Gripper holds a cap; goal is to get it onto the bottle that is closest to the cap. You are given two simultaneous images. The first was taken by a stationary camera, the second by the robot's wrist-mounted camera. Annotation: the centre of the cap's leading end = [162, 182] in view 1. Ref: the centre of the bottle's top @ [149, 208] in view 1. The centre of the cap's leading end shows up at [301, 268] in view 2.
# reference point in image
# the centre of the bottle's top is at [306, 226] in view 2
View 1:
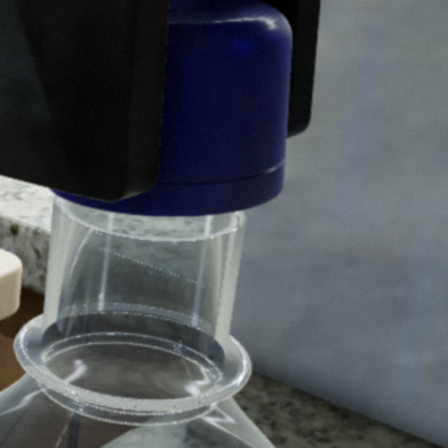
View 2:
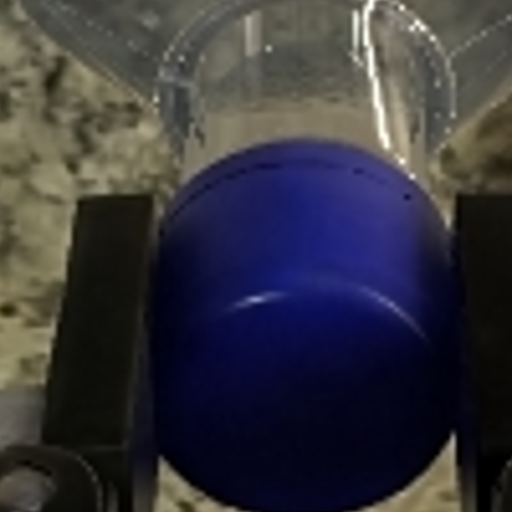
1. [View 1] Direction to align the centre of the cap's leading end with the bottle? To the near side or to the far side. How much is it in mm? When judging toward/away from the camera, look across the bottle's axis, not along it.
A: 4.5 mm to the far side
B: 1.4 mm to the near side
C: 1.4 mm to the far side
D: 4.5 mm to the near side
C
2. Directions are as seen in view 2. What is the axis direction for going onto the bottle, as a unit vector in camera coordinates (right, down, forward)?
[-0.02, -0.59, 0.81]
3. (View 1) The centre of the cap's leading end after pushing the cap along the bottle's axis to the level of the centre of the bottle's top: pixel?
[158, 213]
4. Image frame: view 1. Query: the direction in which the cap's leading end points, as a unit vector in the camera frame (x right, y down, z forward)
[0.00, 0.92, 0.40]
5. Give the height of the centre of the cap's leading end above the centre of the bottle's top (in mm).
4.2
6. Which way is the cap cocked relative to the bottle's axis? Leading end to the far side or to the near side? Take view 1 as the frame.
Near side
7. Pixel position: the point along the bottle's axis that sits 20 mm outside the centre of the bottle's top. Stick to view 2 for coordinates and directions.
[306, 364]
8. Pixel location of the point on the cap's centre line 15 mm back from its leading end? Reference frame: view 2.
[300, 363]
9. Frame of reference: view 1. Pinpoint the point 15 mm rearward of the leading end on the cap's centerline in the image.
[167, 65]
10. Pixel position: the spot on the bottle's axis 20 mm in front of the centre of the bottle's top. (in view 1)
[166, 57]
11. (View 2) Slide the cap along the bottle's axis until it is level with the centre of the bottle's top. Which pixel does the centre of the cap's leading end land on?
[301, 240]
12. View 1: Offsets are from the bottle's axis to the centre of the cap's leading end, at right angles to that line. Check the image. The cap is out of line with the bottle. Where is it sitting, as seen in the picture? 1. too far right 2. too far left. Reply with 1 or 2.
1
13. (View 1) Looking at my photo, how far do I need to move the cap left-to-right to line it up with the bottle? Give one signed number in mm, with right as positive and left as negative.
-1.3 mm
